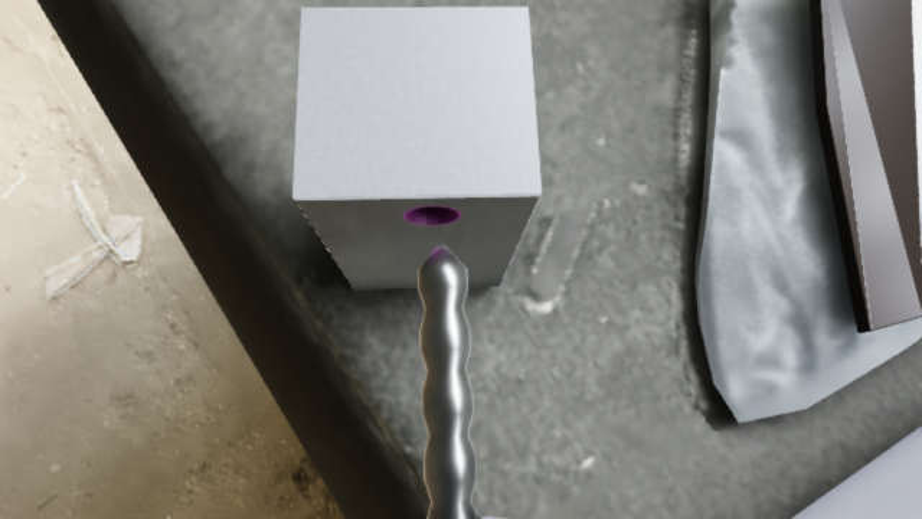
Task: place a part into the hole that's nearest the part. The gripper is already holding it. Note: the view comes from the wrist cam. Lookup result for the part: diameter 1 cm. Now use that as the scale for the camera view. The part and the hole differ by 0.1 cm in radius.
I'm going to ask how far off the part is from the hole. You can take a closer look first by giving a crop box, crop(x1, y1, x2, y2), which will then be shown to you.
crop(250, 100, 590, 440)
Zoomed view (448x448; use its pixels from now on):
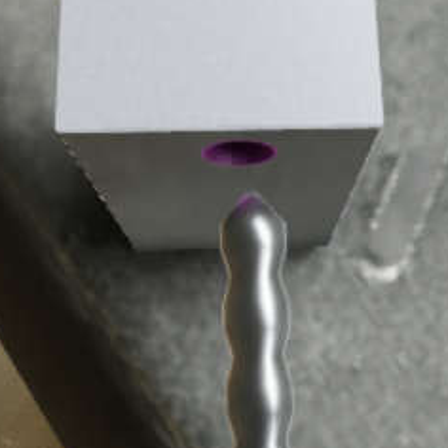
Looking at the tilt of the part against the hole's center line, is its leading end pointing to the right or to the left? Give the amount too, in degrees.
left, 0.8°
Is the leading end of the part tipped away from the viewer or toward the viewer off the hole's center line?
toward
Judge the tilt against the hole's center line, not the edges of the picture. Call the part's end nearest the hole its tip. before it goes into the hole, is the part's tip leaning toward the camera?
yes
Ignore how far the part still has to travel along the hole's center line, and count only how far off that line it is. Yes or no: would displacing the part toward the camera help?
No
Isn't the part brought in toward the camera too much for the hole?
Yes
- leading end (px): [251, 185]
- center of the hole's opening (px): [239, 153]
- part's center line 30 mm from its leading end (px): [258, 384]
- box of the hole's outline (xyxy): [203, 141, 275, 164]
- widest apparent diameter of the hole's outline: 72 px
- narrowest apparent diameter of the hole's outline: 24 px
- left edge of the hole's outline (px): [203, 154]
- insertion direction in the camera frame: [-0.03, -0.96, 0.26]
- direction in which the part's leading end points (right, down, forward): [-0.04, -0.98, 0.18]
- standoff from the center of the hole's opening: 7.9 mm
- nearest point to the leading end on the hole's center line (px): [240, 199]
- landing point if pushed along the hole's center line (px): [250, 137]
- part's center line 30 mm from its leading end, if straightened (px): [256, 384]
